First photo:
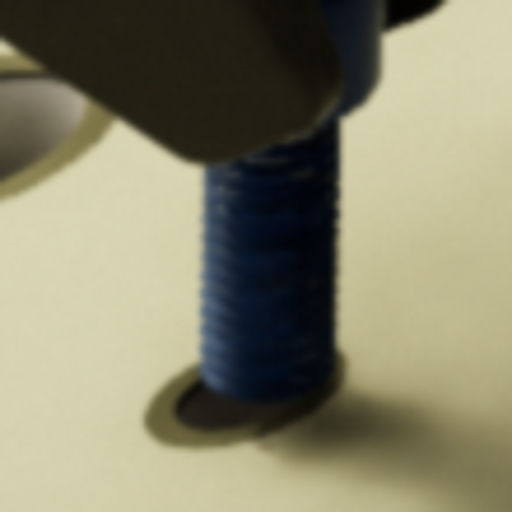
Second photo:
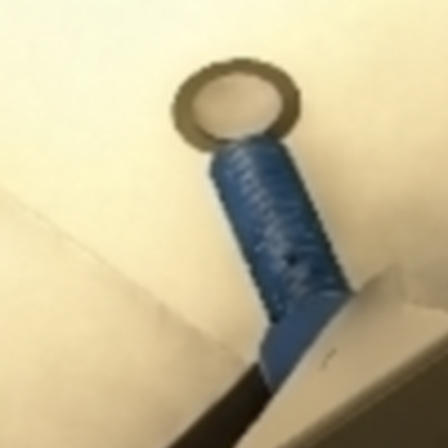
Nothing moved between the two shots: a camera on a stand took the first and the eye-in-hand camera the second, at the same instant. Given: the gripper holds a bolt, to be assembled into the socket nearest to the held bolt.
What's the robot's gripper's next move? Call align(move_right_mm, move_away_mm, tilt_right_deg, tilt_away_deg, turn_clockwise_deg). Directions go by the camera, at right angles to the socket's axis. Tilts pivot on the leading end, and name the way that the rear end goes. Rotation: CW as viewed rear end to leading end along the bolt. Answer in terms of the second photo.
align(-0.4, -4.1, -13, -13, 0)
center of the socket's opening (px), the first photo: (245, 392)
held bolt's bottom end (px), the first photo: (268, 369)
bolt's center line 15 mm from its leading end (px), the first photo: (271, 153)
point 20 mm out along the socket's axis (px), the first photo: (147, 103)
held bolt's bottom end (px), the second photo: (247, 159)
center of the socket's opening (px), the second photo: (236, 109)
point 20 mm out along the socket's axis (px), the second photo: (257, 255)
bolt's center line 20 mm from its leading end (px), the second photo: (320, 328)
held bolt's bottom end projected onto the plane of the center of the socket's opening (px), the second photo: (244, 140)
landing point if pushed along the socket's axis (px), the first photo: (281, 409)
